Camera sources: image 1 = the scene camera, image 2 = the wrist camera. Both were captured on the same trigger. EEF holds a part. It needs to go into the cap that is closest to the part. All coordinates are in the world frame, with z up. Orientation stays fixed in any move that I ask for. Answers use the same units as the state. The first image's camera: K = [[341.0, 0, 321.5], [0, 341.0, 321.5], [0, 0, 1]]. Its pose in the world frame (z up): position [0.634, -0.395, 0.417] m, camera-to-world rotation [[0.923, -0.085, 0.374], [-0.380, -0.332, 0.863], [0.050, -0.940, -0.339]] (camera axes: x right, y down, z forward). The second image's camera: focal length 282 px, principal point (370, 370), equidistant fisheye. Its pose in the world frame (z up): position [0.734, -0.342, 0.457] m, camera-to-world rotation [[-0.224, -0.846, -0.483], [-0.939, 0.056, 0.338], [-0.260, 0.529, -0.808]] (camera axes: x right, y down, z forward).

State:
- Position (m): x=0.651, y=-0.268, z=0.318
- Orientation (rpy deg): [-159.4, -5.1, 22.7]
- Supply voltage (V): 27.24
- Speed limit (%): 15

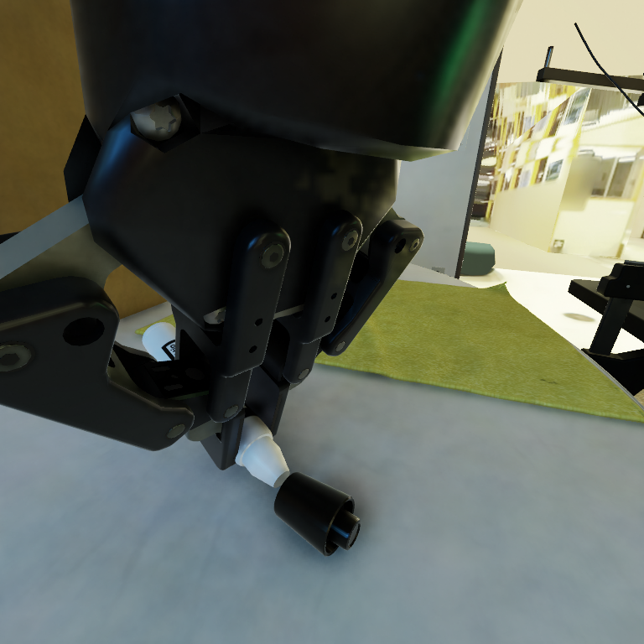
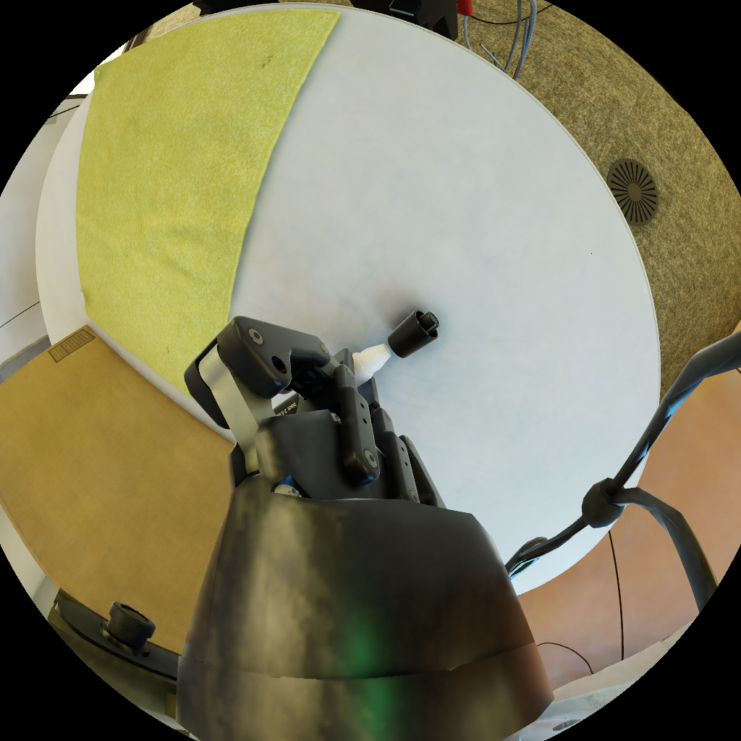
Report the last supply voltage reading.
27.24 V
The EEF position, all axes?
x=0.651, y=-0.268, z=0.318
